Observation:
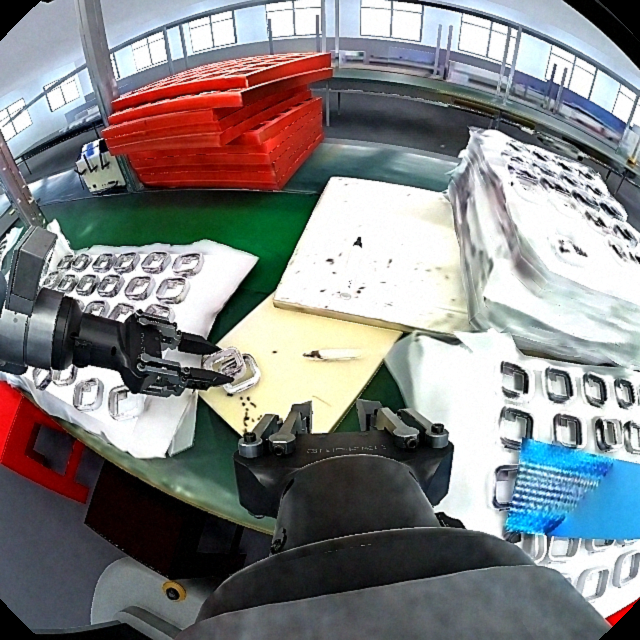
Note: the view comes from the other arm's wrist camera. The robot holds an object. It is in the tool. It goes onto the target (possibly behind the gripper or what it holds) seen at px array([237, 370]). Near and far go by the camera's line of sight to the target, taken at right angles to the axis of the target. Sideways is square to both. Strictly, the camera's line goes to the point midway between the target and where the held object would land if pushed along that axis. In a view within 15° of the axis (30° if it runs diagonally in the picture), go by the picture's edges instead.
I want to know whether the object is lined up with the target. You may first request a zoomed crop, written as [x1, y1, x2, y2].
[180, 330, 280, 430]
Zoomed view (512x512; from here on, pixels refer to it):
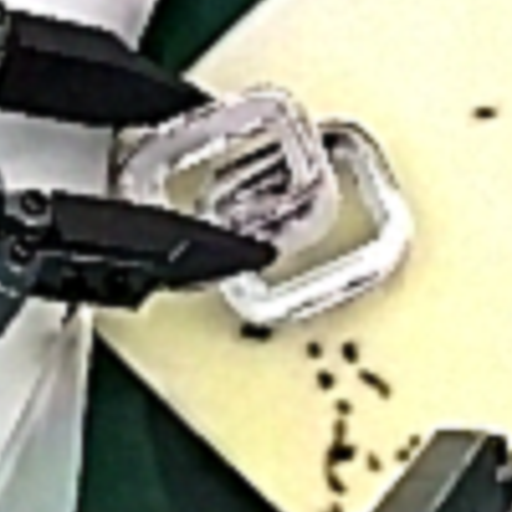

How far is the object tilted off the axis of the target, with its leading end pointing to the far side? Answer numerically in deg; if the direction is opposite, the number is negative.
-7.0

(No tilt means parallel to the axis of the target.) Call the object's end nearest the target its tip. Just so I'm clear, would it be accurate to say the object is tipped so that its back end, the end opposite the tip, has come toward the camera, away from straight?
No
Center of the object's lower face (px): (233, 198)
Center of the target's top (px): (296, 208)
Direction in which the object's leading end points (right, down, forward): [0.09, 0.66, 0.75]
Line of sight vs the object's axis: 38.9°
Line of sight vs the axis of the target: 30.3°
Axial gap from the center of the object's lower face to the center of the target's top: 10 mm
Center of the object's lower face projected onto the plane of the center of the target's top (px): (245, 217)
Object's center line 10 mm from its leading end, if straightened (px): (220, 179)
